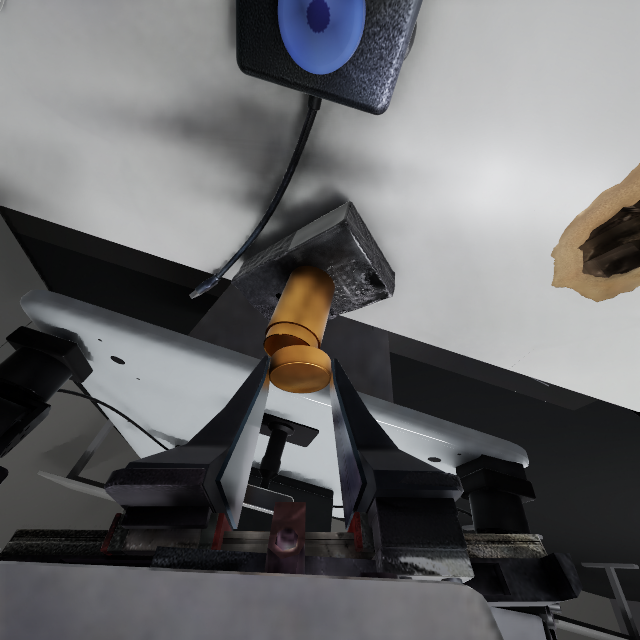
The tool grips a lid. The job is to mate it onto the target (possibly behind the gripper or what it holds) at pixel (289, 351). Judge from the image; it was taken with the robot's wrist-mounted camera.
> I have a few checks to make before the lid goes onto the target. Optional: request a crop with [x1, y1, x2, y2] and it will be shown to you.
[260, 320, 390, 450]
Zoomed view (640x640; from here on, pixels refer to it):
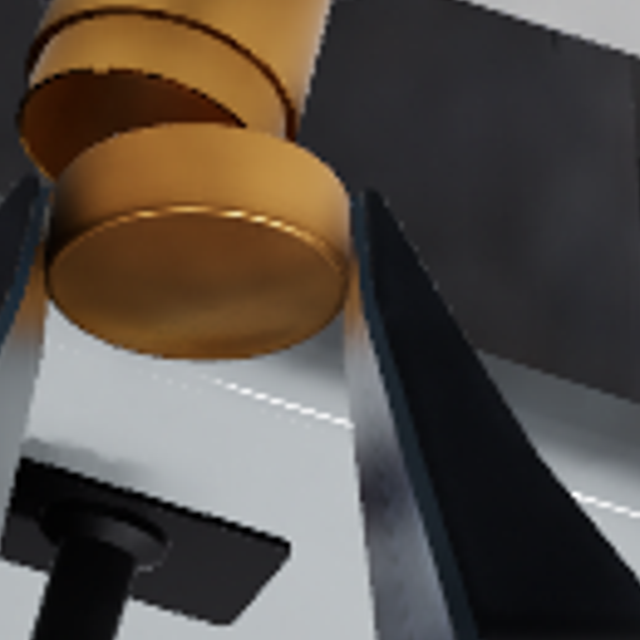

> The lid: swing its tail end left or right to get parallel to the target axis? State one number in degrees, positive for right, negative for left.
-11.3

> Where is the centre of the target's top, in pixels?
(143, 153)

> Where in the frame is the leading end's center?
(201, 211)

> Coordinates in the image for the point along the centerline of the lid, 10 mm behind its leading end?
(197, 290)

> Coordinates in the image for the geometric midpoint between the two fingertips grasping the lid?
(202, 209)

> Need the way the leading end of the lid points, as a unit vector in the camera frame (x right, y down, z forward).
[0.00, -0.74, 0.67]

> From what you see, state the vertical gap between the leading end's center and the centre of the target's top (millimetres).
5.8

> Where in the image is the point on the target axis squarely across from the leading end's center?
(129, 194)

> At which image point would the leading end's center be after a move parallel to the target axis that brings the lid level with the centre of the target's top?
(214, 170)
